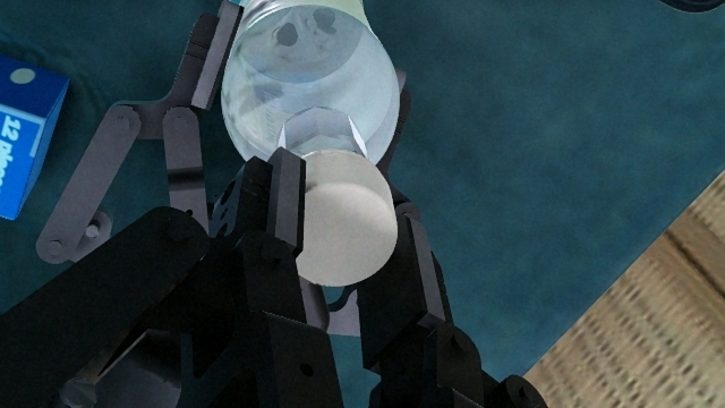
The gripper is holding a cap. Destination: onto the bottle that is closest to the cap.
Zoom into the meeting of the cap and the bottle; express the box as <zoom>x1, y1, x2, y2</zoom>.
<zoom>190, 60, 410, 280</zoom>
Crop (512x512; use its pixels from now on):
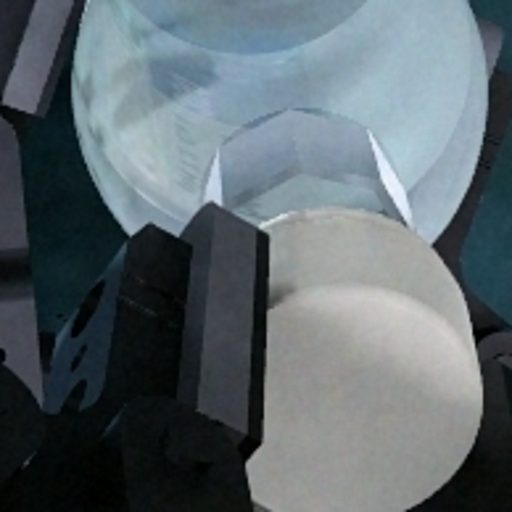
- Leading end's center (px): (328, 324)
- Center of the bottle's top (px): (311, 261)
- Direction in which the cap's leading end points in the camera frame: [-0.11, -0.50, 0.86]
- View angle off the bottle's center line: 29°
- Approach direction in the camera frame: [-0.13, -0.51, 0.85]
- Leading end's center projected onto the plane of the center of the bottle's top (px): (320, 284)
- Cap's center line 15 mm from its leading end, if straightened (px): (341, 396)
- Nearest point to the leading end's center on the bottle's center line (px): (319, 301)
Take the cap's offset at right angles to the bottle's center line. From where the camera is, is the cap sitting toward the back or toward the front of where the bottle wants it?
back
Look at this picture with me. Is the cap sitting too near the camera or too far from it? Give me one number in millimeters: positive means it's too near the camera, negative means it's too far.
-3.2 mm
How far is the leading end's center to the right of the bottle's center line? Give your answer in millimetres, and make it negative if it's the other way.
0.5
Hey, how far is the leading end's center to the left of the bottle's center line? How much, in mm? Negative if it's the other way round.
-0.5
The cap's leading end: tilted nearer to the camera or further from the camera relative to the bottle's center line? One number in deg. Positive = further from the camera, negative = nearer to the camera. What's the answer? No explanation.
1
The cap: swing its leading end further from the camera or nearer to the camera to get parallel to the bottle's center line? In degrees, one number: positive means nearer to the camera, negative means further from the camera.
1
